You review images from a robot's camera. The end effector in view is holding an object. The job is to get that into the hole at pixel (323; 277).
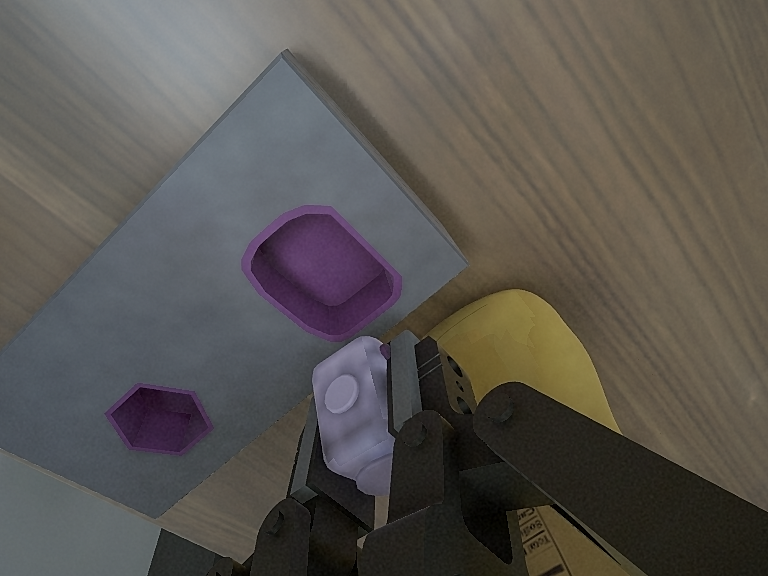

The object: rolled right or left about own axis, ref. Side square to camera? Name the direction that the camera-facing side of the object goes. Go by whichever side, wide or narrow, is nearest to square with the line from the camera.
Left
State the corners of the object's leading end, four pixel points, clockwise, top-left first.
(310, 365), (362, 327), (424, 370), (375, 402)
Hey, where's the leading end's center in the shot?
(370, 368)
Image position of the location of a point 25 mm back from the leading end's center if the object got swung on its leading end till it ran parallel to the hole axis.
(381, 430)
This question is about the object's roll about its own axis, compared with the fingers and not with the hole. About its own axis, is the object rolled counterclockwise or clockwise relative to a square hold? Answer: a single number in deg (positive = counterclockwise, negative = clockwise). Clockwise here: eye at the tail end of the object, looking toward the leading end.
0
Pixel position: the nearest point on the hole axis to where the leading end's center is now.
(324, 300)
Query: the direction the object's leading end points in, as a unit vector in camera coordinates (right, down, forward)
[-0.21, -0.65, 0.73]
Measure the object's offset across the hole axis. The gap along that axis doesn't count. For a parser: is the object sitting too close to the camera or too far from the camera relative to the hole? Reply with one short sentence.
It is too far from the camera.
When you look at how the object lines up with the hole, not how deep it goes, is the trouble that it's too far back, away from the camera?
Yes
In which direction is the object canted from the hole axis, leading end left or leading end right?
Left
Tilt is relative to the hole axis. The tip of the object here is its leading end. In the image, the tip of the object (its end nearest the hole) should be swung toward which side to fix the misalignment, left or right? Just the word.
right
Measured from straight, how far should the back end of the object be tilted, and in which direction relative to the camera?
13°, toward the camera
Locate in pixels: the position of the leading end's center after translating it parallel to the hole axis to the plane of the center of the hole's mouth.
(365, 341)
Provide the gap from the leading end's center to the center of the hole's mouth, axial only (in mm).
13.6 mm
